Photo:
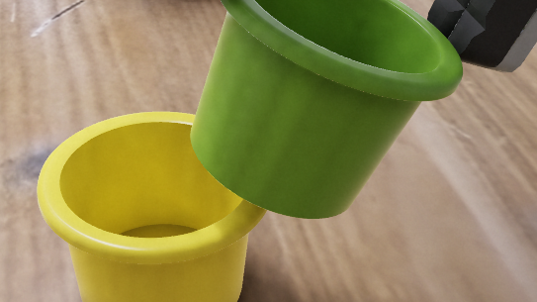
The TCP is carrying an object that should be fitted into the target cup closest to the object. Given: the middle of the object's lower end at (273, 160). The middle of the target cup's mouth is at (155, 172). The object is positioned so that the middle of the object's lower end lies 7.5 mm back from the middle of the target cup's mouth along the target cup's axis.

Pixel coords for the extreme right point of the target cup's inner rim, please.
(251, 173)

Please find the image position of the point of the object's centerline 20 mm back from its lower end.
(310, 84)

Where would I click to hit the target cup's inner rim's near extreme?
(148, 236)

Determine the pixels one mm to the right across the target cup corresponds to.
4.3

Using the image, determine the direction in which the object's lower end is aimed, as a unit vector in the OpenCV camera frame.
[-0.32, 0.74, 0.59]

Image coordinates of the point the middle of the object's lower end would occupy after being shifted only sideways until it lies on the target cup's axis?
(153, 146)

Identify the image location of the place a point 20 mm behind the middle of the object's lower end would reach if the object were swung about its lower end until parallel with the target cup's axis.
(279, 81)

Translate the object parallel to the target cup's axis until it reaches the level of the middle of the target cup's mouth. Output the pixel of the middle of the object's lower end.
(271, 187)

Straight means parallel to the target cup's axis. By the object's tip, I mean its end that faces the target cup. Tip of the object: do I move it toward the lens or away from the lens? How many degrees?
Away from the lens, 2°

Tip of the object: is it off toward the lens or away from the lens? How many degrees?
Toward the lens, 2°

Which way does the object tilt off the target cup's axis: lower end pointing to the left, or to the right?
Left

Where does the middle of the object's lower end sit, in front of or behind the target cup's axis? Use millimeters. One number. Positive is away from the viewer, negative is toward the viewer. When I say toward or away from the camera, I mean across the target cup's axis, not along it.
-5.4

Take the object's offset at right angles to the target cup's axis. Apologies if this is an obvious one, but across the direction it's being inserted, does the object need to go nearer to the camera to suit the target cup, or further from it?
further

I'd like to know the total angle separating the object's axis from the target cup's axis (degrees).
19
